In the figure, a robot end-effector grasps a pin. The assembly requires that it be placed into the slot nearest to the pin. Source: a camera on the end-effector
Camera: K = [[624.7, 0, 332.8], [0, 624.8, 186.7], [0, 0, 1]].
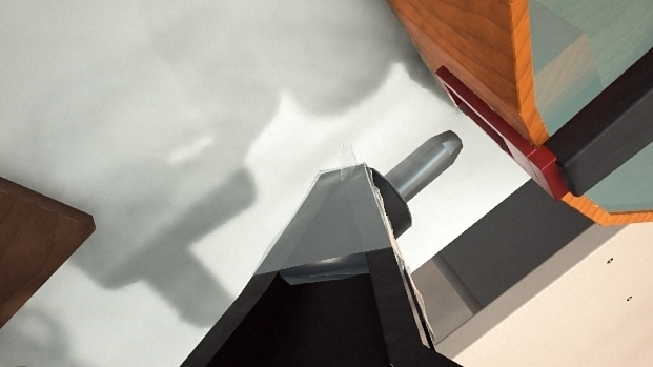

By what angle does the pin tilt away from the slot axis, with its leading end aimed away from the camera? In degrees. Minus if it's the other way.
18
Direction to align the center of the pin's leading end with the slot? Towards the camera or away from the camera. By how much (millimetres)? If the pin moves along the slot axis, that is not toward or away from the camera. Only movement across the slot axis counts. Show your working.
Leading end at (455, 138), slot at (478, 120)
Gap along the axis ≈ 8.5 mm
Pushed straight in, it lands at (483, 114)
Its miss has a component of 7.2 px towards the camera
Scale that way ≈ 0.54 px/mm
Offset = 7.2 / 0.54 = 13.3 mm
Answer: Away, 13.3 mm
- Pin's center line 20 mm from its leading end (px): (392, 190)
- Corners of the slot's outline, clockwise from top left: (445, 84), (501, 137), (513, 157), (458, 105)
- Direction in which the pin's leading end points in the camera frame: [0.76, -0.62, 0.19]
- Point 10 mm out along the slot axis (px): (448, 145)
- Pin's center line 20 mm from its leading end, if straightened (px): (390, 192)
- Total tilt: 18°
